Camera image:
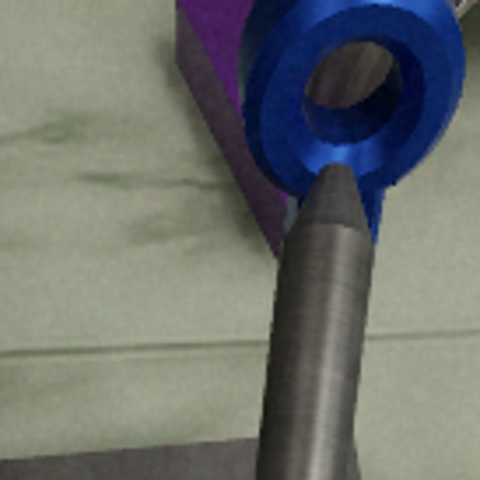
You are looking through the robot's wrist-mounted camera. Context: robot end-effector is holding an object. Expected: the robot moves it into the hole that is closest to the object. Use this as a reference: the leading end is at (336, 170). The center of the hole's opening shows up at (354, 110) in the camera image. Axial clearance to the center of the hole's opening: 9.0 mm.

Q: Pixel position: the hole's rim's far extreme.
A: (364, 170)
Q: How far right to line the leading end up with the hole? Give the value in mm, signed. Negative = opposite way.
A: 3.4
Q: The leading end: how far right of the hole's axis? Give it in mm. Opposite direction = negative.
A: -3.4
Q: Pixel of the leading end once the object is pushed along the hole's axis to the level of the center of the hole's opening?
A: (327, 118)
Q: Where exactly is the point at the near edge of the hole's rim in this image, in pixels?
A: (343, 43)
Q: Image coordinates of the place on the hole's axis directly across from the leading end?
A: (363, 162)
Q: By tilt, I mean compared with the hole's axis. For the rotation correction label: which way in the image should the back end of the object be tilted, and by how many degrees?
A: Right, 17°
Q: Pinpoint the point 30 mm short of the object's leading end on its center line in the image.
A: (307, 422)
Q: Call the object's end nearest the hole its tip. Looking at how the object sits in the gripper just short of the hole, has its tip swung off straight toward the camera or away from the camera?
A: Its tip has swung 22° toward the camera.
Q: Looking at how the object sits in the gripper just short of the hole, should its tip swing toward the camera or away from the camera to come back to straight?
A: Its tip should swing 22° away from the camera.
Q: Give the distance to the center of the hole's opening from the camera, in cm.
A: 18.9 cm
